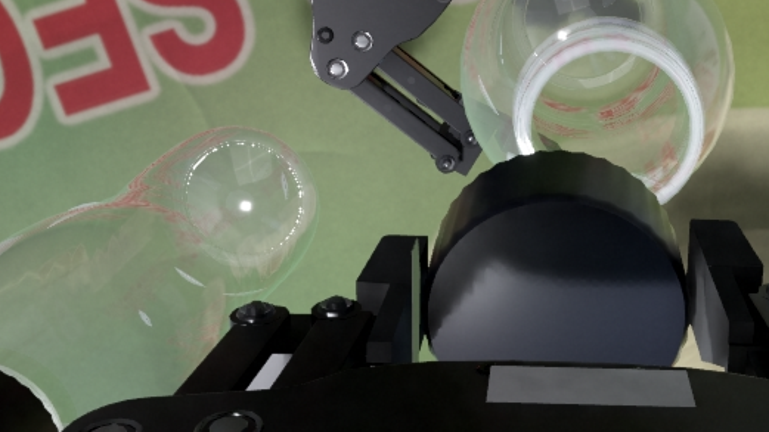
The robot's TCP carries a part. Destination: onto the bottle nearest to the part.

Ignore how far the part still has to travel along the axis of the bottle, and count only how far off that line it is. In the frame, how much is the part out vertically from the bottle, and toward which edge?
19.0 mm, toward the bottom edge

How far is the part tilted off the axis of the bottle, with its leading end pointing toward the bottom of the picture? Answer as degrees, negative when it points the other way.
-8

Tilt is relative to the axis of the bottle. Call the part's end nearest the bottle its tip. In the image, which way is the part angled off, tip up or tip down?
Tip up

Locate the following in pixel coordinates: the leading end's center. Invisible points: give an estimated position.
[556, 263]

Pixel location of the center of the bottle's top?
[611, 131]

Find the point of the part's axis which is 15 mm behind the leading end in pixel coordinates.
[556, 310]

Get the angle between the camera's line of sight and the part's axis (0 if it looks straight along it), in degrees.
27°

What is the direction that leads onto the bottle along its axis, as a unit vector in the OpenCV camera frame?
[0.00, -0.19, 0.98]

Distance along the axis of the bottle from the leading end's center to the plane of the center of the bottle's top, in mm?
Can't tell exactly from nearly end-on: probably 11 to 30 mm. A side view would settle it.

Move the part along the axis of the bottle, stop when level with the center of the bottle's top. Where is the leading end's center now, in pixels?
[555, 234]

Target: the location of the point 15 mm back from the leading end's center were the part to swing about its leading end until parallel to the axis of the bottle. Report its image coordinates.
[556, 296]
